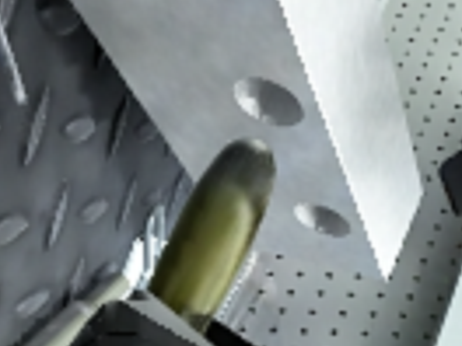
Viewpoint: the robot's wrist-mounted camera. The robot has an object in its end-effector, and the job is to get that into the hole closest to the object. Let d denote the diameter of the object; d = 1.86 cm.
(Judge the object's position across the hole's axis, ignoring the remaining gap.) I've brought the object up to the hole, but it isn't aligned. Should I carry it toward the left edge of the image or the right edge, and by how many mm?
The left edge, 2.0 mm

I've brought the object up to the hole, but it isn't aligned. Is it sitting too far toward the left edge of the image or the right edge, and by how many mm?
The right edge, 2.0 mm

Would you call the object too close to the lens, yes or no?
Yes

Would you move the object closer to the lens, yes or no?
No

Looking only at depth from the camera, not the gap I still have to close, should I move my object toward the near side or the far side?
Toward the far side.
